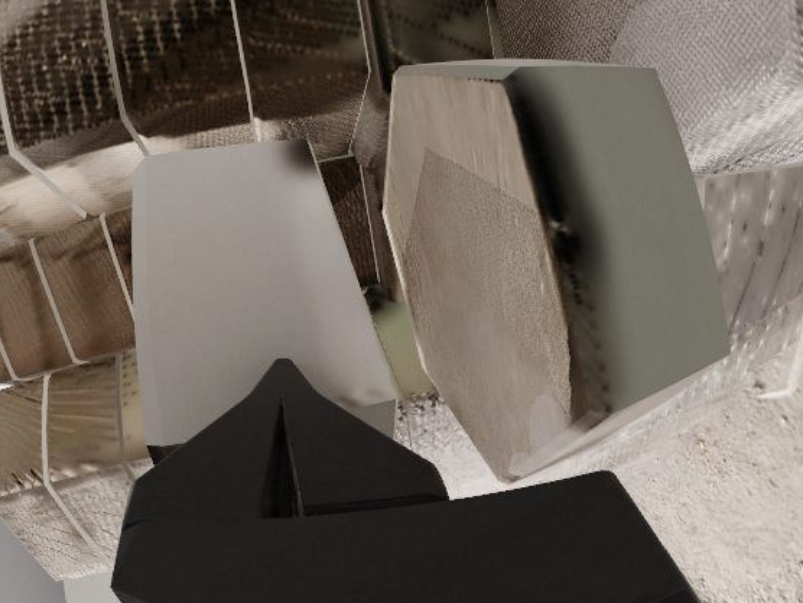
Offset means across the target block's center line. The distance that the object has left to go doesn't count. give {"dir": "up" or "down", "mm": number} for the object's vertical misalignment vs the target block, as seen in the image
{"dir": "down", "mm": 27.0}

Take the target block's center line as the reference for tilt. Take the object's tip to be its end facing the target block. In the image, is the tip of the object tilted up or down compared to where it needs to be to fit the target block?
down

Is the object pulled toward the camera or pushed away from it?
pushed

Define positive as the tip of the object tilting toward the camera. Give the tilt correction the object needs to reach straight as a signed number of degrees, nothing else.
8.1

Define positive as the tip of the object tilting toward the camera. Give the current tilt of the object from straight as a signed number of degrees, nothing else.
-8.1
